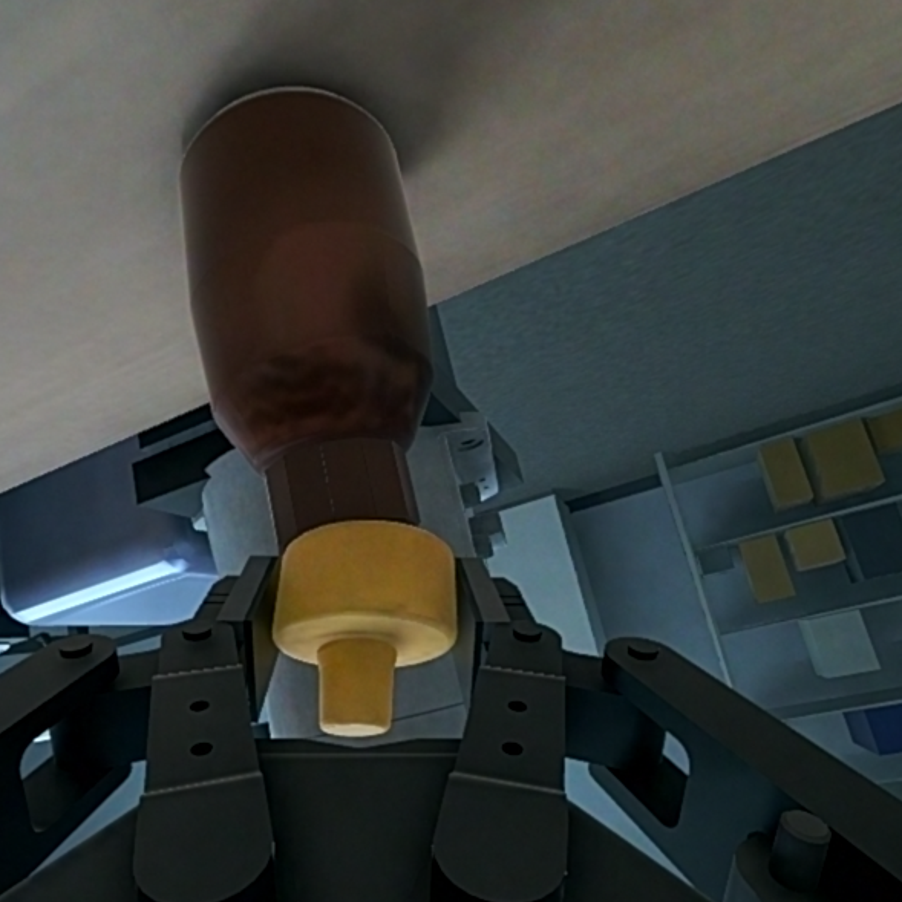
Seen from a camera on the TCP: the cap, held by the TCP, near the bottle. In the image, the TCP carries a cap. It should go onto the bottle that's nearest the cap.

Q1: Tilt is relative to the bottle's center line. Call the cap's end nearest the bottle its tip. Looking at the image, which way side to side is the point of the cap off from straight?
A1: Right
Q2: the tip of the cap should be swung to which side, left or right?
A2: left
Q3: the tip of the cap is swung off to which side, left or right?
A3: right
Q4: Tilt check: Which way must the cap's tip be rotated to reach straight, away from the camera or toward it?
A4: The tip must be rotated 14.4° toward the camera.
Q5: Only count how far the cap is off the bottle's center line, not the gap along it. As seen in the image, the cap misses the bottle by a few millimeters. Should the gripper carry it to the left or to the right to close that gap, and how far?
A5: To the left, 3.7 mm
